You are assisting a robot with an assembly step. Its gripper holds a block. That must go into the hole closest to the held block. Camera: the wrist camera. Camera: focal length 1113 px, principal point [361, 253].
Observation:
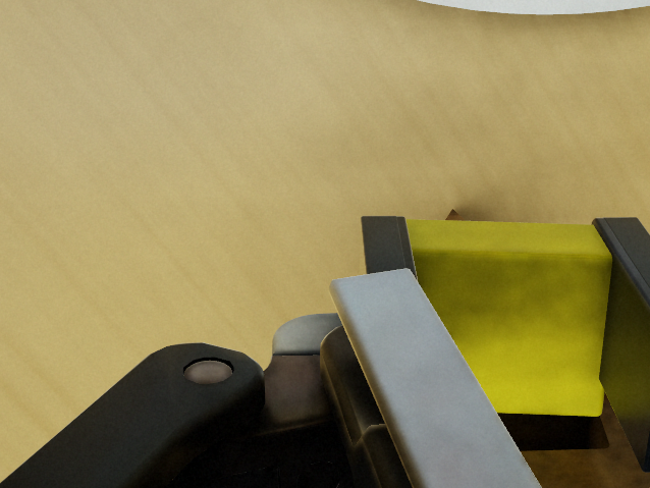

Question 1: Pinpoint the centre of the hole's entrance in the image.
[497, 423]
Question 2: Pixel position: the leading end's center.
[494, 393]
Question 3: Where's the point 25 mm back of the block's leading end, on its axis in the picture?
[505, 248]
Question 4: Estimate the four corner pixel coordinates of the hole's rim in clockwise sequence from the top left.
[391, 401], [592, 395], [610, 448], [395, 454]
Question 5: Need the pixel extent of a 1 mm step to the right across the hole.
6.3
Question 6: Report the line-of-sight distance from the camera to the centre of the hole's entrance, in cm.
18.1 cm
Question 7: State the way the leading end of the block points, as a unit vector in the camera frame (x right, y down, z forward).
[-0.01, 0.91, 0.41]
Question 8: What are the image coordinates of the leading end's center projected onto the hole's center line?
[498, 396]
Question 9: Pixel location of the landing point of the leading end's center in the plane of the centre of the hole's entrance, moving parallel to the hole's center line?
[493, 420]
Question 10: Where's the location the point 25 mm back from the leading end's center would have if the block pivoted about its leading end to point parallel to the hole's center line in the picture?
[501, 254]
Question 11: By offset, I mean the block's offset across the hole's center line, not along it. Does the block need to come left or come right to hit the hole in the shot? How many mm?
Right, 0.7 mm
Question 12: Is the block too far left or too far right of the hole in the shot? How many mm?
Left, 0.7 mm
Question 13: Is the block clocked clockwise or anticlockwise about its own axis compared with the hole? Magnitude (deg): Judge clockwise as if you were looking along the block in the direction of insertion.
Clockwise, 4 degrees
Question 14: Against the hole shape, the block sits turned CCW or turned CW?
CW
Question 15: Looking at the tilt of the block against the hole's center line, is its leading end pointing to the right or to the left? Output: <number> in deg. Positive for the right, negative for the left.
-1
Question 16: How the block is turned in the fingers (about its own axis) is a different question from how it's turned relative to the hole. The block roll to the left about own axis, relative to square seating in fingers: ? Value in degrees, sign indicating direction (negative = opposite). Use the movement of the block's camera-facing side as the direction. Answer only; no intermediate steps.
6
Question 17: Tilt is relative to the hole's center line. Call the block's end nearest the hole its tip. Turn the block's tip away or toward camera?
away
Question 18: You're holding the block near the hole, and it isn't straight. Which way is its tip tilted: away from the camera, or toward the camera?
toward
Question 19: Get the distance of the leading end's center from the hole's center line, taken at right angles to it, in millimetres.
1.0 mm
